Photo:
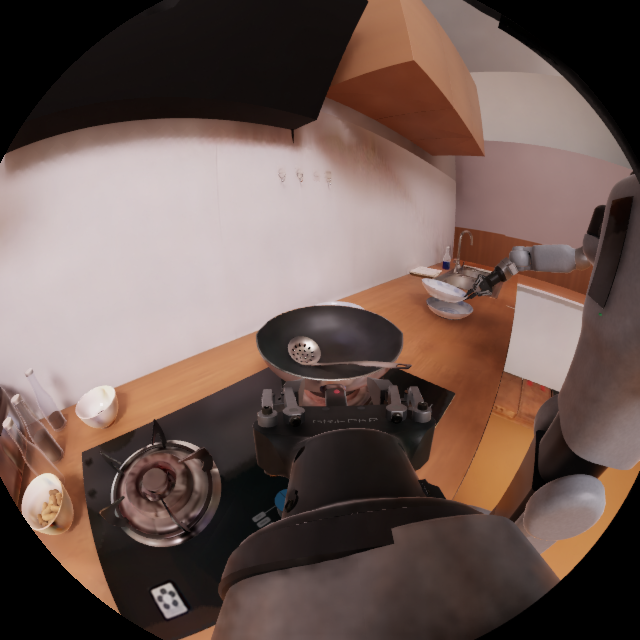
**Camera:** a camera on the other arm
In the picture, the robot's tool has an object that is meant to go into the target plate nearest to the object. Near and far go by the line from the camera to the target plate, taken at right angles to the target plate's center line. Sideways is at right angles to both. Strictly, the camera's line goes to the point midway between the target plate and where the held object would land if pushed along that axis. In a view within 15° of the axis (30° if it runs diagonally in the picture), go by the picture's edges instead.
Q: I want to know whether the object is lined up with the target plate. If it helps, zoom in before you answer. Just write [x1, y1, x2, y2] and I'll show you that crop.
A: [400, 260, 510, 370]
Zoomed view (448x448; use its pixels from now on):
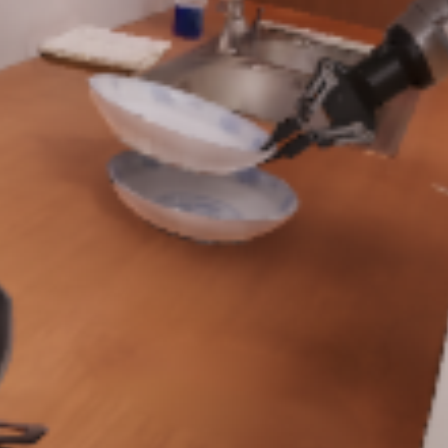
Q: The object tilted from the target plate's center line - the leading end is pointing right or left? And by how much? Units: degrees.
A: 9° left
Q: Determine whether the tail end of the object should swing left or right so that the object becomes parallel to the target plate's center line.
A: Left
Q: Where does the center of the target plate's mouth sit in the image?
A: (203, 180)
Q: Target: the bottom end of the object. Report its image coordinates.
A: (171, 149)
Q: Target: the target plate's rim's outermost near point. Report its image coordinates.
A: (199, 214)
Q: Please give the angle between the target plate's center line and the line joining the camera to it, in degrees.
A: 72
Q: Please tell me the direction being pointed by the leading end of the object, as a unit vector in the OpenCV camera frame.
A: [-0.15, 0.89, 0.44]
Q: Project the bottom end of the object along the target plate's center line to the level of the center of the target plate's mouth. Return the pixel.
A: (167, 172)
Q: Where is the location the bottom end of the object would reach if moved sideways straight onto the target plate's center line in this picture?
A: (207, 157)
